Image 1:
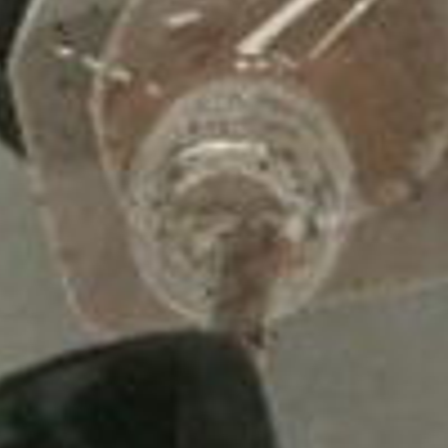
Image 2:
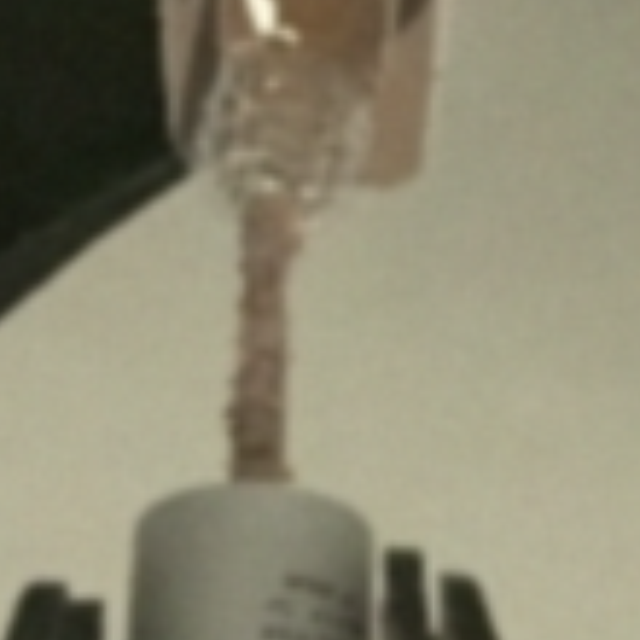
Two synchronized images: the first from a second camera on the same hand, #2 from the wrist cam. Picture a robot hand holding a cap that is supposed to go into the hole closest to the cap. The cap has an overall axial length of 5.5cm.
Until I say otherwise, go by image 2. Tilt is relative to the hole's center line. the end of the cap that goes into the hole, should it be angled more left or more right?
right
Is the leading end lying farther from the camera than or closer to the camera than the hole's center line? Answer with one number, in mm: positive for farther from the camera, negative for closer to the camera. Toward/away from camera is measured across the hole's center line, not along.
-1.9
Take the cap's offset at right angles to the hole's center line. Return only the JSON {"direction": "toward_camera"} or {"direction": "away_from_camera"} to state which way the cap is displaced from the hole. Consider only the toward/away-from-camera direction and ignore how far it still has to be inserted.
{"direction": "toward_camera"}
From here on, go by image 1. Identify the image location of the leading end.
(263, 239)
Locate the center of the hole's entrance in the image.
(230, 232)
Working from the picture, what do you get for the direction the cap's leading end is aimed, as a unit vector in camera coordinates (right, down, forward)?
[0.11, -0.26, 0.96]
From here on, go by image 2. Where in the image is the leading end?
(271, 197)
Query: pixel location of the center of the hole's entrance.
(271, 198)
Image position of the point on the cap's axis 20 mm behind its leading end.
(259, 461)
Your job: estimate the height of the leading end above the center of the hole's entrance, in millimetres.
1.3
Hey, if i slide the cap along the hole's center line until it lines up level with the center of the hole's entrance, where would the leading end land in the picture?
(273, 182)
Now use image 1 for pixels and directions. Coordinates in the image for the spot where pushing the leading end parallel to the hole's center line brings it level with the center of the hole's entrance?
(266, 229)
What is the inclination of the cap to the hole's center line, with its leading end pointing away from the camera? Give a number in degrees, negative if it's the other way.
-5
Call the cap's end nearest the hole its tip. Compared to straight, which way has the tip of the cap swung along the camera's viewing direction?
Toward the camera
